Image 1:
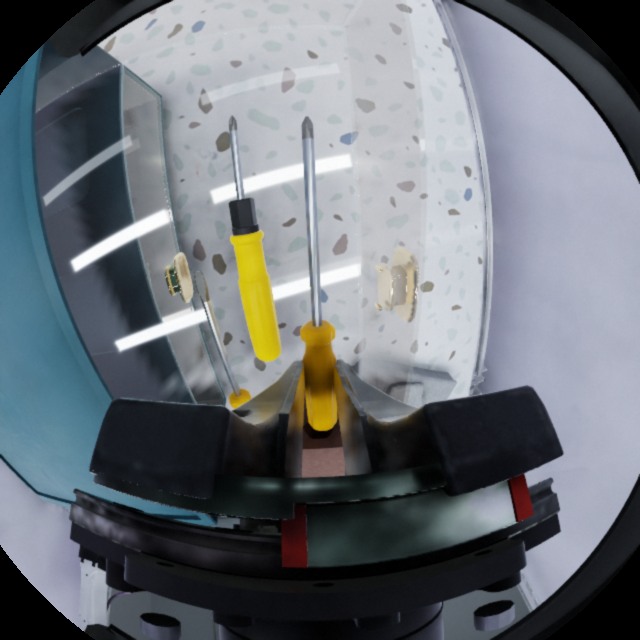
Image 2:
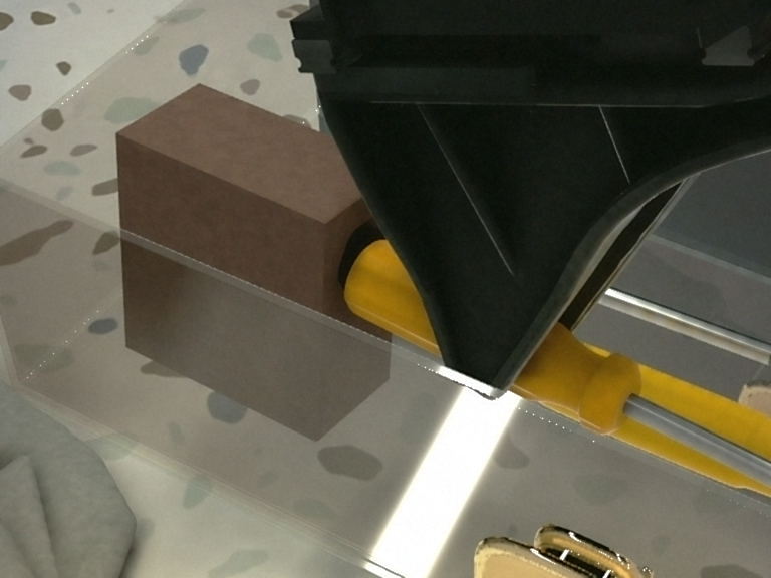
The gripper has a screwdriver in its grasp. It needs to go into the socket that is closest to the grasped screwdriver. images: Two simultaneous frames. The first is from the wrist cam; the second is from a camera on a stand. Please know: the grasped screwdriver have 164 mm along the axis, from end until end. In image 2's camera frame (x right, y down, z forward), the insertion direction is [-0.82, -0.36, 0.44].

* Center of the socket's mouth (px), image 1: (319, 427)
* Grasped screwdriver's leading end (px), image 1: (322, 422)
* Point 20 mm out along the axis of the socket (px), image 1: (317, 405)
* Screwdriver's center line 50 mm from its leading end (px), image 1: (319, 355)
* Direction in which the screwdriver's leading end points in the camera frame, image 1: [0.04, 0.90, 0.42]
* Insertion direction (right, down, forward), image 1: [0.05, 0.88, 0.47]
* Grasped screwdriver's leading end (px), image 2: (363, 273)
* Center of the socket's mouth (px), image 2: (362, 255)
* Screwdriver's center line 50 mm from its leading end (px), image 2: (554, 367)
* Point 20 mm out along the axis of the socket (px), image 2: (436, 287)
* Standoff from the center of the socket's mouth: 2.1 mm
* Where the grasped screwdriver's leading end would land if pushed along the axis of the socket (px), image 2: (355, 269)
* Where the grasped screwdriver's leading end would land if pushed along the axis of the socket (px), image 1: (322, 424)
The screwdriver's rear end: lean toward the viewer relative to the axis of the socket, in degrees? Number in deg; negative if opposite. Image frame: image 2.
-2
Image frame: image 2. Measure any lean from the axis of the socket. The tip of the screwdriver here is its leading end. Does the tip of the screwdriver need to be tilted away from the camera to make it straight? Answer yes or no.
yes
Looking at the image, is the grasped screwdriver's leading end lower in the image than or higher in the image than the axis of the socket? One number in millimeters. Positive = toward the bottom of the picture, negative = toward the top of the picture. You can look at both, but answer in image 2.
3.5
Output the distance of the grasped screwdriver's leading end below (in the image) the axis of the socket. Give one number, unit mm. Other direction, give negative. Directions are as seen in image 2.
3.5
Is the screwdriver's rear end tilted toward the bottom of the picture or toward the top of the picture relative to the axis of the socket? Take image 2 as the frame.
Down
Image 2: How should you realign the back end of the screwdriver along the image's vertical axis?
Tilt it up
